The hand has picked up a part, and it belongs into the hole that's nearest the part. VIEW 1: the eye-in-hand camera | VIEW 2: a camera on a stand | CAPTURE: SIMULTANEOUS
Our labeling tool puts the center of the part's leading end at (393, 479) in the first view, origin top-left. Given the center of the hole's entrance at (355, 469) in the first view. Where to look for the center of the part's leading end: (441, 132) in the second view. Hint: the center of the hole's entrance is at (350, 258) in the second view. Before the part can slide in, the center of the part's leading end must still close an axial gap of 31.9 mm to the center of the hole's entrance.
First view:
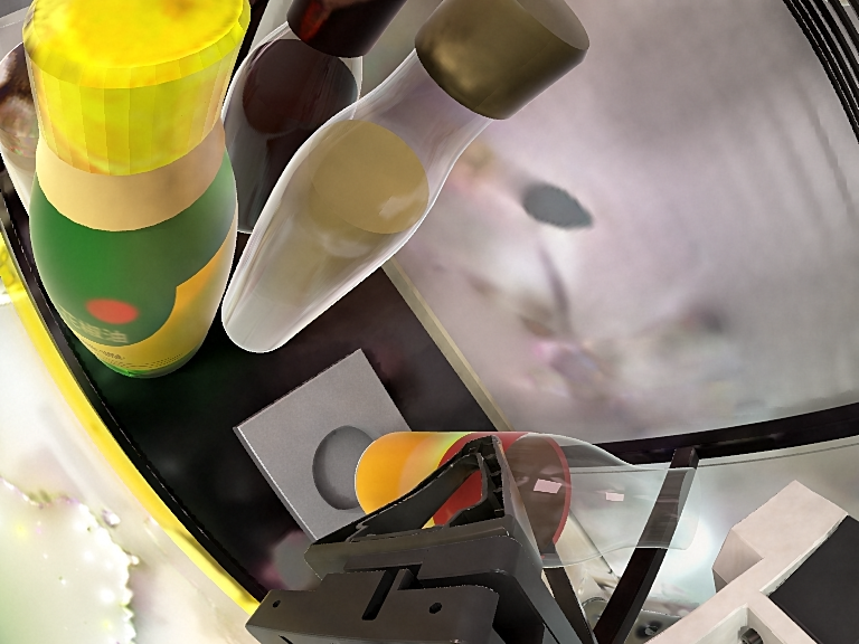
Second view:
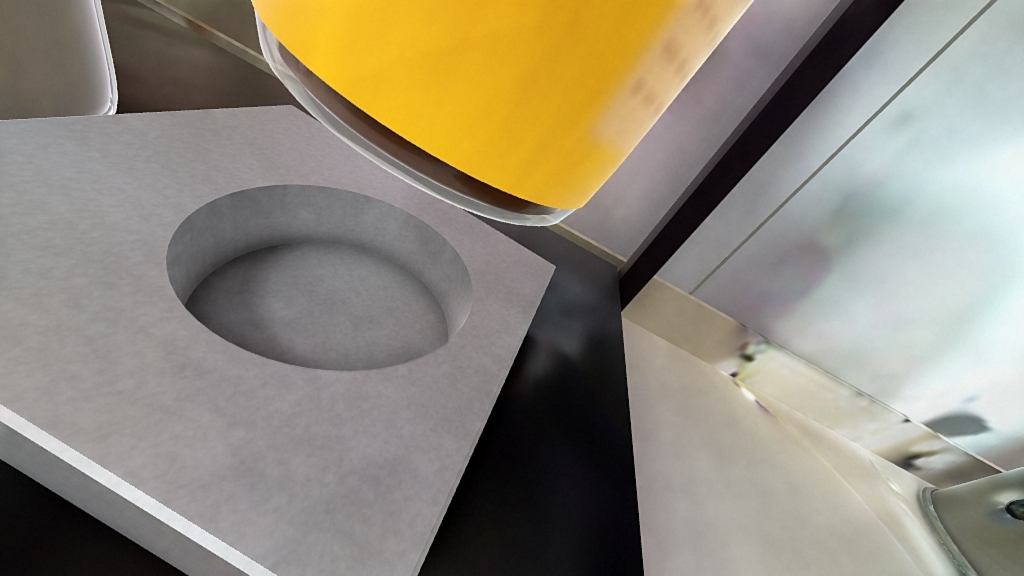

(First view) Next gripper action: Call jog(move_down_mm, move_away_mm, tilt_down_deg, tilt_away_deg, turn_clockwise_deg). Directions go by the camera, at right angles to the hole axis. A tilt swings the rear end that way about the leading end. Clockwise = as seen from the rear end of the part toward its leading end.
jog(-3.3, -8.9, -2, -7, 0)

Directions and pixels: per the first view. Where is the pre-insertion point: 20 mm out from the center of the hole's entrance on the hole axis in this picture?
(369, 470)

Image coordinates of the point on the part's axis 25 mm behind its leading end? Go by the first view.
(421, 484)

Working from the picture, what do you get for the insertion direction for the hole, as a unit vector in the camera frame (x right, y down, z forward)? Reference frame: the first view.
[-0.55, 0.25, 0.80]

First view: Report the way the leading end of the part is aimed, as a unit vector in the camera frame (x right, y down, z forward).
[-0.63, 0.18, 0.75]

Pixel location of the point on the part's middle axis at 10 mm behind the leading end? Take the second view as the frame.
(469, 73)

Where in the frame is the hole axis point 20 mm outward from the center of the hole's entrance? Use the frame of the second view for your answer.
(368, 174)

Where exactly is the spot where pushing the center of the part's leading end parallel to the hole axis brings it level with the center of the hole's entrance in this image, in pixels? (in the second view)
(395, 271)

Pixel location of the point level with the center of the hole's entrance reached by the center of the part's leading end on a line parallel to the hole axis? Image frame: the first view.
(368, 476)
